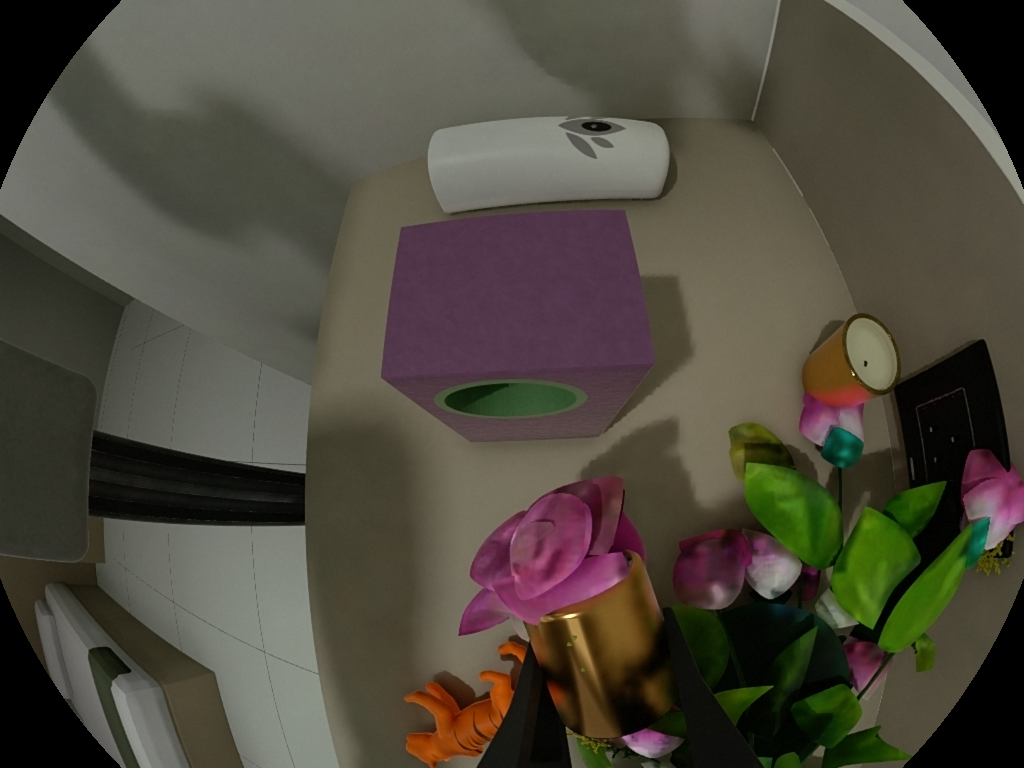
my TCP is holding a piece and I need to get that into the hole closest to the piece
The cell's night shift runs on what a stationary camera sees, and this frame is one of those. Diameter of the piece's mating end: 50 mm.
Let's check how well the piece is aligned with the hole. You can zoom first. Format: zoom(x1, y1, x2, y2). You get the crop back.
zoom(310, 250, 810, 750)
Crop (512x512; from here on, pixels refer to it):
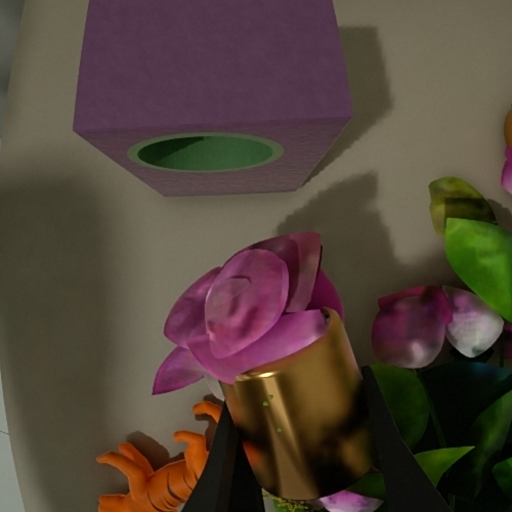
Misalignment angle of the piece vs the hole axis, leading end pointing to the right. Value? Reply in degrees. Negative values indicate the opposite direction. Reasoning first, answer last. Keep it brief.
Leading end at [273, 333]
50 mm back along its center line: [309, 434]
If it were straight, that would be at [273, 455]
The difference has a component of 39.7 px to the right
At about 2.65 px/mm, that's 39.7 / 2.65 = 15.0 mm
Its tail end leans asin(15.0 / 50) = 17° that way, so its leading end points to the left
Answer: -17
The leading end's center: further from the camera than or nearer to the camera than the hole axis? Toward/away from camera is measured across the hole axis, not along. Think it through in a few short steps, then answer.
Leading end at [273, 333], hole at [205, 156]
Gap along the axis ≈ 65.4 mm
Pushed straight in, it lands at [266, 151]
Its miss has a component of 2.8 px nearer to the camera
Scale that way ≈ 0.68 px/mm
Offset = 2.8 / 0.68 = 4.1 mm
Answer: nearer
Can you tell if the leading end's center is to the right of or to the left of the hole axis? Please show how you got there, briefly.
Leading end at [273, 333], hole at [205, 156]
Gap along the axis ≈ 65.4 mm
Pushed straight in, it lands at [266, 151]
Its miss has a component of 61.6 px to the right
Scale that way ≈ 2.71 px/mm
Offset = 61.6 / 2.71 = 22.7 mm
Answer: right
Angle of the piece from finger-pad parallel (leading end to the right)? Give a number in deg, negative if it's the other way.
-1
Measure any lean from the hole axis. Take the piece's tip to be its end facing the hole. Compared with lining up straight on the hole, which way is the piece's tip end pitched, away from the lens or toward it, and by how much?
Toward the lens, 11°
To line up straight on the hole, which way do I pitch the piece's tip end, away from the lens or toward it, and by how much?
Away from the lens, 11°
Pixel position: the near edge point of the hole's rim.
[198, 136]
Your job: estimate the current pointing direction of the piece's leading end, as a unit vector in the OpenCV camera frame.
[-0.33, -0.94, 0.12]
